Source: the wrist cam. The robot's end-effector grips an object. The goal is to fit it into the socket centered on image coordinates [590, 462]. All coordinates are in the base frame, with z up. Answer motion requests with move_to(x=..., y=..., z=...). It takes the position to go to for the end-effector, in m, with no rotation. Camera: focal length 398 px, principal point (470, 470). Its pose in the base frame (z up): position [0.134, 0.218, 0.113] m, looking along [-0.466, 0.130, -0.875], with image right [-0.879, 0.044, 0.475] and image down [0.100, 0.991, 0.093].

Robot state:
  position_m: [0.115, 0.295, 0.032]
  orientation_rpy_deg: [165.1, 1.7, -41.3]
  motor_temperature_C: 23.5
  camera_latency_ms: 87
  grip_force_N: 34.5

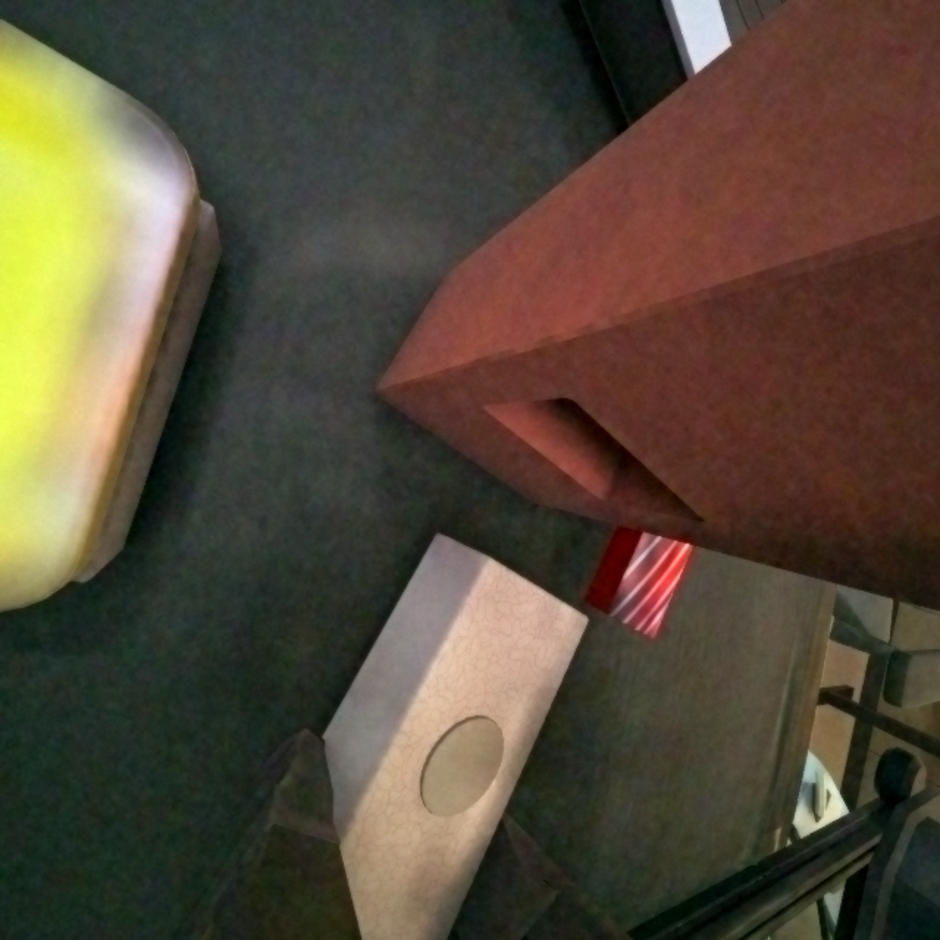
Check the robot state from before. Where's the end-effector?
[0.115, 0.295, 0.032]
